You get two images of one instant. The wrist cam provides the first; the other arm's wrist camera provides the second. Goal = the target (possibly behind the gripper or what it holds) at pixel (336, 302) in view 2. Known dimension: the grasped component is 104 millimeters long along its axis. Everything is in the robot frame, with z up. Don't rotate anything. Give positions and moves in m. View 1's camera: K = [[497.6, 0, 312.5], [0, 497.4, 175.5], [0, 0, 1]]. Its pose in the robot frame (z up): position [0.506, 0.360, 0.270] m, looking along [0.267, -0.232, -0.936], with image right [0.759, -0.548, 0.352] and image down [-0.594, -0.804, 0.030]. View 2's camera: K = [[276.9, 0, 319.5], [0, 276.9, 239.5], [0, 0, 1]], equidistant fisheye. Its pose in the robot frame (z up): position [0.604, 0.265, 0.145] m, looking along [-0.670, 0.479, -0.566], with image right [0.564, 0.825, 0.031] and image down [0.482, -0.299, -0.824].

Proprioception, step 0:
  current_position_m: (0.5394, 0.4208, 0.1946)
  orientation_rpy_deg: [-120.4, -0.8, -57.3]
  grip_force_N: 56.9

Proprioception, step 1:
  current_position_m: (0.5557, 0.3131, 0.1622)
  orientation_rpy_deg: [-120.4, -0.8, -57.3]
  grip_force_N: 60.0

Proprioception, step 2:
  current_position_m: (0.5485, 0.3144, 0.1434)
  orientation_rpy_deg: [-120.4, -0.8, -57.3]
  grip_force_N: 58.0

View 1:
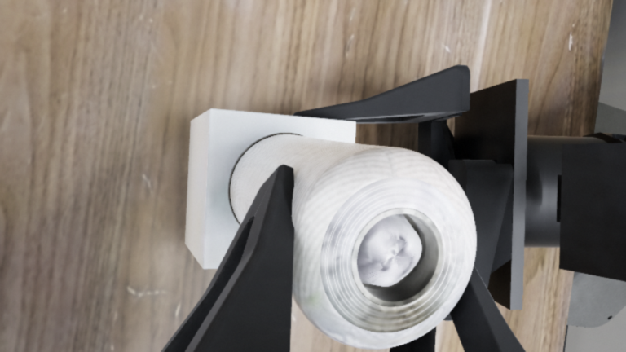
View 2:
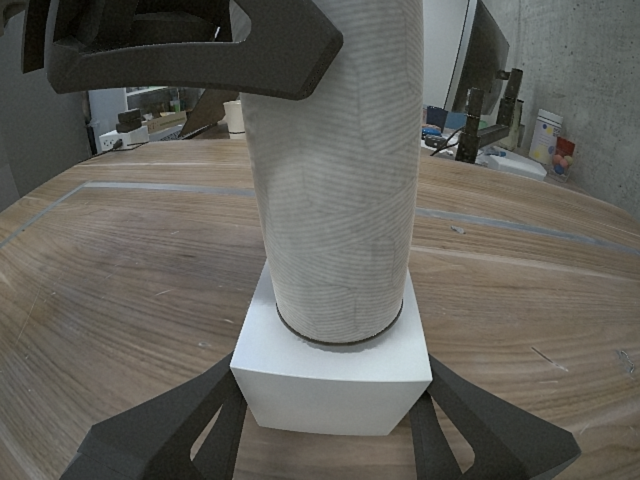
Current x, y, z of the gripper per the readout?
(0.5485, 0.3144, 0.1434)
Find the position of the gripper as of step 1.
(0.5557, 0.3131, 0.1622)
